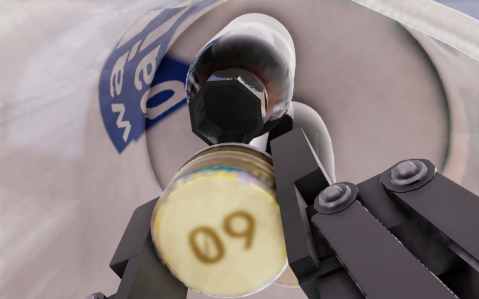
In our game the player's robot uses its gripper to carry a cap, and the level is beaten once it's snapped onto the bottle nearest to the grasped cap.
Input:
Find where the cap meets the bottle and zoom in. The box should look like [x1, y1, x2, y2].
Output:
[110, 50, 350, 290]
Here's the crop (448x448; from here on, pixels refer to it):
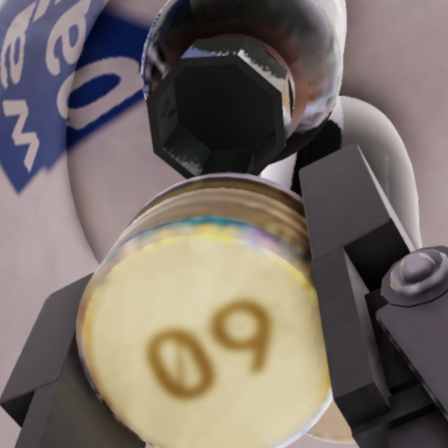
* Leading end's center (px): (229, 279)
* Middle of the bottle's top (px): (216, 123)
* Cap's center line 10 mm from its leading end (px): (218, 316)
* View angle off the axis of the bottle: 20°
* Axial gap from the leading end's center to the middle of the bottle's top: 31 mm
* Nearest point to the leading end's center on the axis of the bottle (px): (173, 207)
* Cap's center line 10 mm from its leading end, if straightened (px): (216, 325)
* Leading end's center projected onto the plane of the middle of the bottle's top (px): (257, 180)
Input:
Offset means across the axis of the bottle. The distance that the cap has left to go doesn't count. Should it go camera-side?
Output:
Yes.
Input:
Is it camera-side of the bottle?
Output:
No.
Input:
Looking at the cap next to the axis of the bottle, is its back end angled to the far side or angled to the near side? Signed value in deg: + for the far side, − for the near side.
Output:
-7
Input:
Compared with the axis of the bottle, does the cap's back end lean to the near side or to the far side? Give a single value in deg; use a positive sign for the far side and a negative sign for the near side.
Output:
-7
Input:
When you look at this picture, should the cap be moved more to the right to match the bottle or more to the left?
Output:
left
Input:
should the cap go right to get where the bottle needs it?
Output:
no
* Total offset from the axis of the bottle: 11 mm
